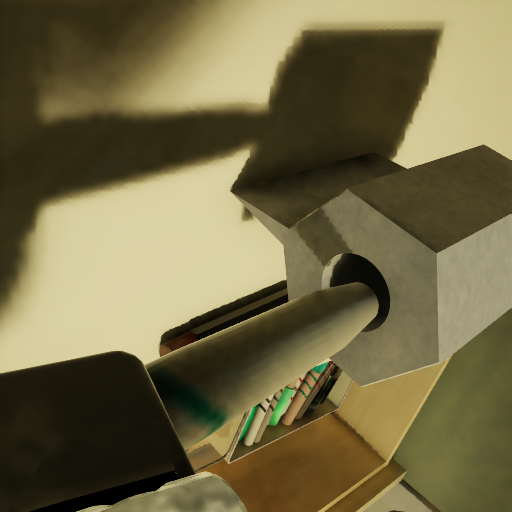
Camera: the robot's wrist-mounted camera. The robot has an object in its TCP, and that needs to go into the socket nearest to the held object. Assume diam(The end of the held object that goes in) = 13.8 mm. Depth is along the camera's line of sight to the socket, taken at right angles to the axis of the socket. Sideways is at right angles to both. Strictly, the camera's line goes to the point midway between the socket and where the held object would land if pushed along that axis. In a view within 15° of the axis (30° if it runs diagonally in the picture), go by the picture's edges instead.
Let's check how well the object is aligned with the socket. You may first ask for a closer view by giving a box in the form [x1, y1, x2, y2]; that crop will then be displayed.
[220, 140, 480, 400]
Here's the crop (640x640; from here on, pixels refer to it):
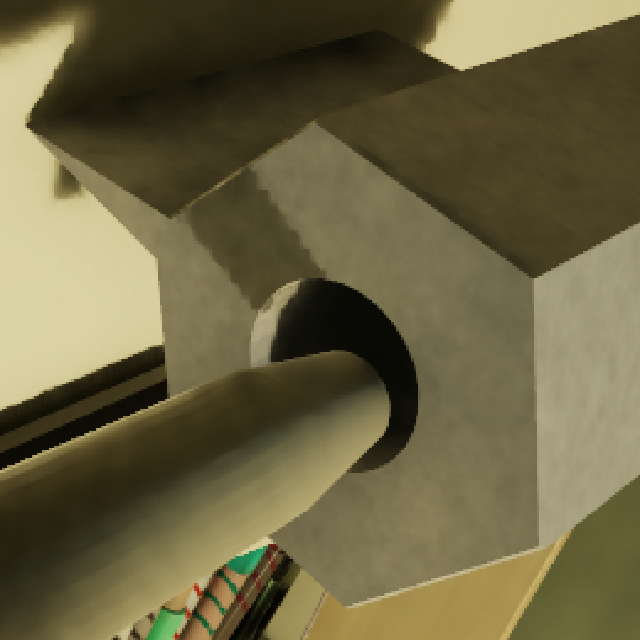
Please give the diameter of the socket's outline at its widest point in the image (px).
205 px
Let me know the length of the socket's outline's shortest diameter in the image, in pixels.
154 px
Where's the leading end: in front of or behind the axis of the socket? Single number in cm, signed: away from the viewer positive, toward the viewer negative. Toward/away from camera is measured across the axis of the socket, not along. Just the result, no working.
-0.2
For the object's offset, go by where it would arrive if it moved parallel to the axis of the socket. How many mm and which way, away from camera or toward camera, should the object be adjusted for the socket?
2 mm away from the camera.
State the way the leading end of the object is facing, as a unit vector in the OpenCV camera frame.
[0.70, -0.26, 0.66]
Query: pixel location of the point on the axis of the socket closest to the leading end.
(318, 382)
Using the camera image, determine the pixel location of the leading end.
(350, 397)
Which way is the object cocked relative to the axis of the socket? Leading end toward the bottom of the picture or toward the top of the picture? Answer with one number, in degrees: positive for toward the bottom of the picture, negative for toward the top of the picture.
0
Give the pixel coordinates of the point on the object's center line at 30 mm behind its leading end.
(102, 529)
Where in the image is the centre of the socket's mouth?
(330, 376)
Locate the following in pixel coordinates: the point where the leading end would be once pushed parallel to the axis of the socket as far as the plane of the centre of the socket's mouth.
(362, 390)
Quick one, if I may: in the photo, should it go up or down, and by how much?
Up, 2 mm
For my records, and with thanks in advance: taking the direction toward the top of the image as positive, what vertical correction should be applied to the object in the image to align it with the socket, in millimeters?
+2 mm
